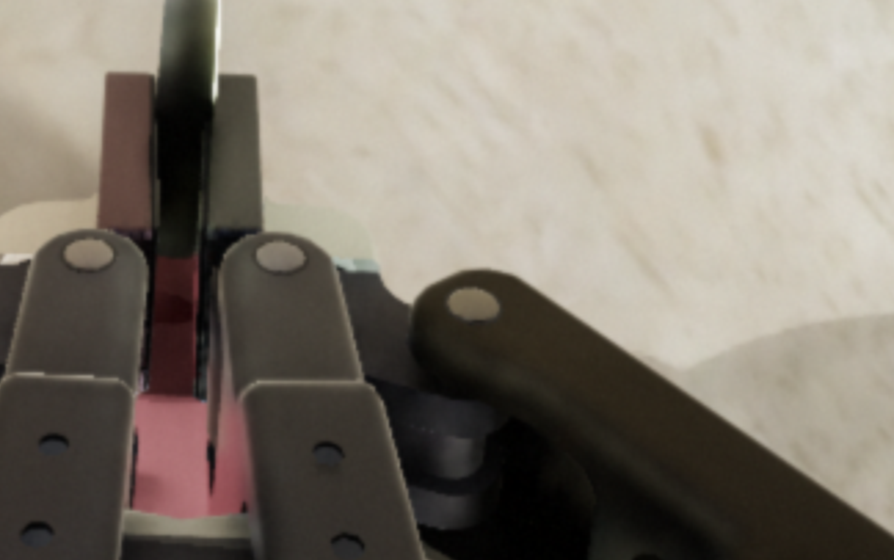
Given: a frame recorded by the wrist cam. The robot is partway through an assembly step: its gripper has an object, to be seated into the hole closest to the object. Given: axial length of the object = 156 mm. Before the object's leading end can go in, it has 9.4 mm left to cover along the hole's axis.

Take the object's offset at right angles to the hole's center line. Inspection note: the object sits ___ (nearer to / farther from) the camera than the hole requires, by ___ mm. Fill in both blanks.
Nearer to, 1.6 mm

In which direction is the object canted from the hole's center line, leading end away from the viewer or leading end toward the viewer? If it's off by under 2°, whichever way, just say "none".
Toward

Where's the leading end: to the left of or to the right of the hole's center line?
Right

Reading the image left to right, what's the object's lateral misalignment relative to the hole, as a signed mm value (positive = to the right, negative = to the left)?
+2.2 mm
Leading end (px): (174, 256)
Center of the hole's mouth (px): (153, 306)
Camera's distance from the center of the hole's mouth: 19.5 cm
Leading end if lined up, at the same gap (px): (157, 246)
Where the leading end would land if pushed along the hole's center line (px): (170, 316)
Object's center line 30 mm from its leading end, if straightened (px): (190, 47)
